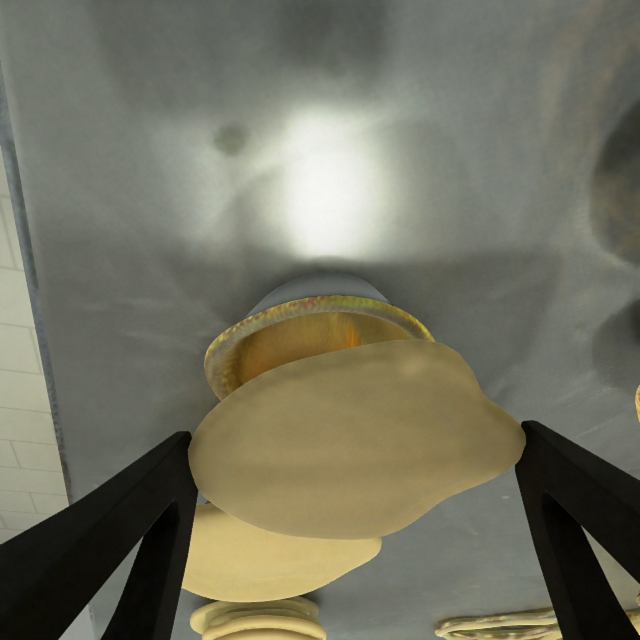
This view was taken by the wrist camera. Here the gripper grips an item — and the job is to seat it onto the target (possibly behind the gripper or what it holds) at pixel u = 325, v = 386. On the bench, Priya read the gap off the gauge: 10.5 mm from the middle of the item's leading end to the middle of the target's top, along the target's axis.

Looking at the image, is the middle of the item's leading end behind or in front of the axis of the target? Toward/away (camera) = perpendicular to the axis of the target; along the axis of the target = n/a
Behind

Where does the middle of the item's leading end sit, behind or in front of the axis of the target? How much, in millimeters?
4.6 mm behind

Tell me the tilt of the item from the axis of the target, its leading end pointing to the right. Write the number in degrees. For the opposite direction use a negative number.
+1.1

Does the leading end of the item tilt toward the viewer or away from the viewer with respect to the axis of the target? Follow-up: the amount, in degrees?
1.2° away

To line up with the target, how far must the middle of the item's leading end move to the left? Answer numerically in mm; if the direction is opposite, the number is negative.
+7.1

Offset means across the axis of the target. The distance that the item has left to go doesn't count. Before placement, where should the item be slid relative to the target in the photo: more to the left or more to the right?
It should be slid more to the left.
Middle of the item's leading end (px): (360, 436)
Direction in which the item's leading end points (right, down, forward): [0.00, -0.72, 0.70]
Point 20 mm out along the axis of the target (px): (328, 468)
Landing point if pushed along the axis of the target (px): (357, 396)
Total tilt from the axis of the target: 1.7°
